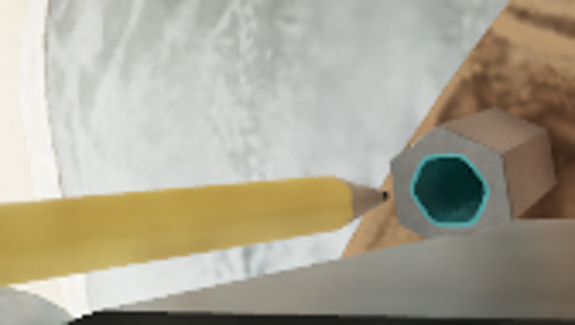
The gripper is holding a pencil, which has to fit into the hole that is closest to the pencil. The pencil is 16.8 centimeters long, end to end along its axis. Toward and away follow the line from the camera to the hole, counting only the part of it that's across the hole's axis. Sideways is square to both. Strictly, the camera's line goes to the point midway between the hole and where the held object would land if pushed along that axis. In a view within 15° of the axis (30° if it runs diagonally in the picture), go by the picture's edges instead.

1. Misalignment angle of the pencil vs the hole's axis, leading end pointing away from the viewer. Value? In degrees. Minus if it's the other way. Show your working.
If it were straight, the pencil would be seen about 17° from end-on
It's seen about 25° from end-on
Its tail end leans 25 - 17 = 8° away from the viewer, so its leading end points toward the viewer
Answer: -8
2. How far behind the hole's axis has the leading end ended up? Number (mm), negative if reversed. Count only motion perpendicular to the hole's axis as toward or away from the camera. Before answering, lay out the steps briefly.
Leading end at (386, 195), hole at (448, 190)
Gap along the axis ≈ 1.1 mm
Pushed straight in, it lands at (388, 194)
Its miss has a component of 55.2 px away from the viewer
Scale that way ≈ 7.0 px/mm
Offset = 55.2 / 7.0 = 7.9 mm
Answer: 7.9
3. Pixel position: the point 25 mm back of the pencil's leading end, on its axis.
(298, 206)
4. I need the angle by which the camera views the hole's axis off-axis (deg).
14
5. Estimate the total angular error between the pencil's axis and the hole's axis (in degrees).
10
